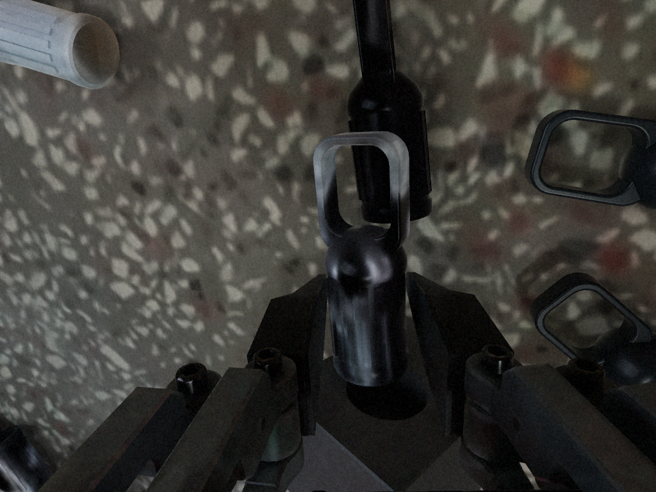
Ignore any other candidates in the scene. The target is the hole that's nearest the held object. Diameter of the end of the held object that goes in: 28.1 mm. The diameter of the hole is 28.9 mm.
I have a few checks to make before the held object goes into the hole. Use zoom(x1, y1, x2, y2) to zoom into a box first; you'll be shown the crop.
zoom(200, 92, 600, 492)
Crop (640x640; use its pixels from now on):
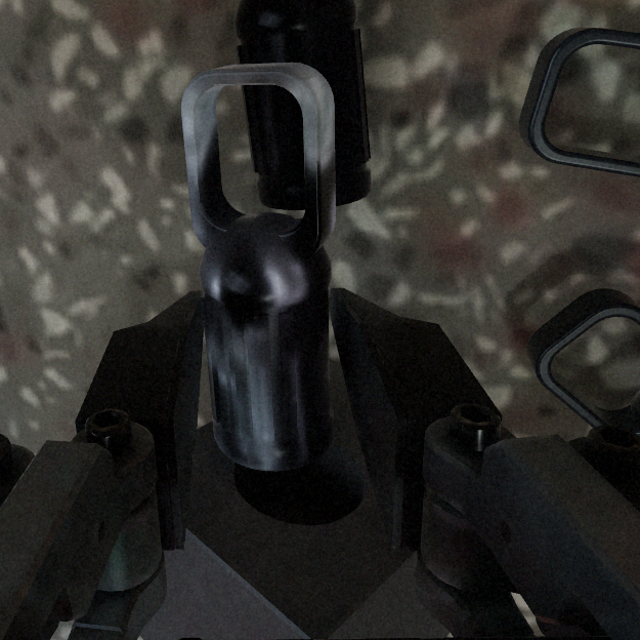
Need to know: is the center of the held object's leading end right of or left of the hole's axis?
Left
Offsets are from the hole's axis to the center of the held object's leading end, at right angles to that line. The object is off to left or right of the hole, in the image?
Left
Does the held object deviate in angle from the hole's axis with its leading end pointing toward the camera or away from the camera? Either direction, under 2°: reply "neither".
neither
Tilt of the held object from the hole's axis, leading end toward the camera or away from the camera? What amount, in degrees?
Away, 1°
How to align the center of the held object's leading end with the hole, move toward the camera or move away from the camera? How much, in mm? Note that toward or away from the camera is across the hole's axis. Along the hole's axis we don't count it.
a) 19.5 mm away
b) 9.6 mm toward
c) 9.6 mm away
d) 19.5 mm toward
b
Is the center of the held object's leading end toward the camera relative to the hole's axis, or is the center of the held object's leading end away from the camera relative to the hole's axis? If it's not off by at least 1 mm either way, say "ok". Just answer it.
Away
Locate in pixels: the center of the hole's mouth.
(298, 474)
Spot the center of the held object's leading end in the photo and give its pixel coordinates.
(273, 431)
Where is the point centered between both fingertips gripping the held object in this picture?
(266, 301)
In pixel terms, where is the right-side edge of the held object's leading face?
(334, 434)
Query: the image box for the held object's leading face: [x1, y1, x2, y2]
[214, 397, 334, 472]
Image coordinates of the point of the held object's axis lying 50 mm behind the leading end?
(263, 226)
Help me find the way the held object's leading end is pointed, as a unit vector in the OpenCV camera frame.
[0.08, 0.94, 0.35]
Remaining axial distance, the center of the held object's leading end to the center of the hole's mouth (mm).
3.3 mm
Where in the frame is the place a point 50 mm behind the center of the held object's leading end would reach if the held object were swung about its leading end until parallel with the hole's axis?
(286, 225)
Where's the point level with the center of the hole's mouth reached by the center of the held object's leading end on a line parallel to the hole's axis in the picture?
(272, 443)
